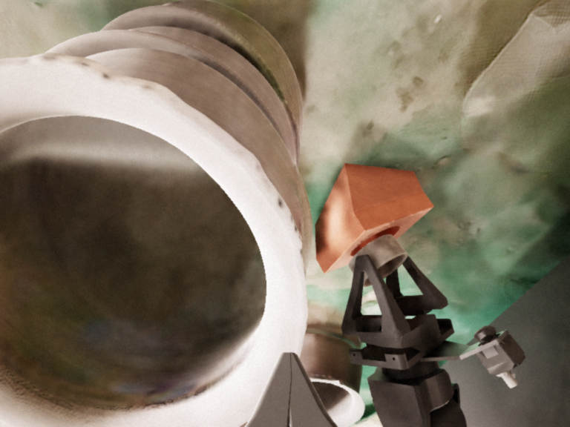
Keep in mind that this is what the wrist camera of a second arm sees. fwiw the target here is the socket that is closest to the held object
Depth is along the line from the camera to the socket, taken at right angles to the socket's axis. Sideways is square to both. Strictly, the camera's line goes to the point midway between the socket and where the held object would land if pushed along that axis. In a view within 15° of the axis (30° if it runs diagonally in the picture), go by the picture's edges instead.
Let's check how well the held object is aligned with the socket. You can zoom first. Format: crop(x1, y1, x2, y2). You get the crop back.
crop(290, 210, 410, 330)
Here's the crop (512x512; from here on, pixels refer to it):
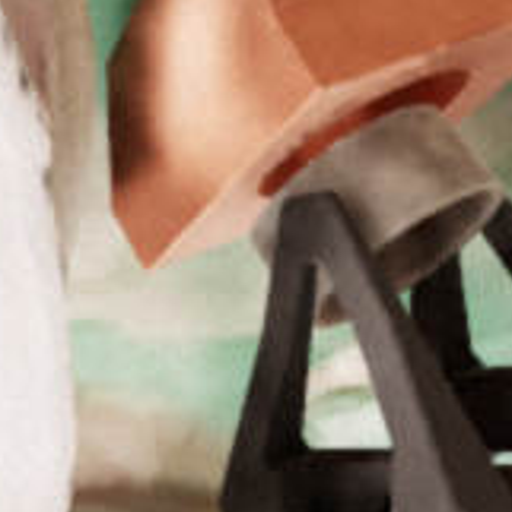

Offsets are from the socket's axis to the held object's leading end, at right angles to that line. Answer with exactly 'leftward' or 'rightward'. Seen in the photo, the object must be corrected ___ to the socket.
rightward

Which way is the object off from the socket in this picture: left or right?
left
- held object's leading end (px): [343, 177]
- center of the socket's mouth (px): [363, 135]
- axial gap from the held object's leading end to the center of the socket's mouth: 8.8 mm

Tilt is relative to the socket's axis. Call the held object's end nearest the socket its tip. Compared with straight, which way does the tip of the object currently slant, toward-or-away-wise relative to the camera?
Away from the camera

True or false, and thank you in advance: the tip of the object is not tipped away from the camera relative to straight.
False
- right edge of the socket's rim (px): [470, 74]
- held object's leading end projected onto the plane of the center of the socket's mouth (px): [325, 148]

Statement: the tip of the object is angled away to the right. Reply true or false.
false

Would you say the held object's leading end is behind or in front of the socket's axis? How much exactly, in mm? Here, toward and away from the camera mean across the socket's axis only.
Can't tell exactly from this view: somewhere between 23.0 mm in front and 6.0 mm in front. I'd look again from closer, or from another side.
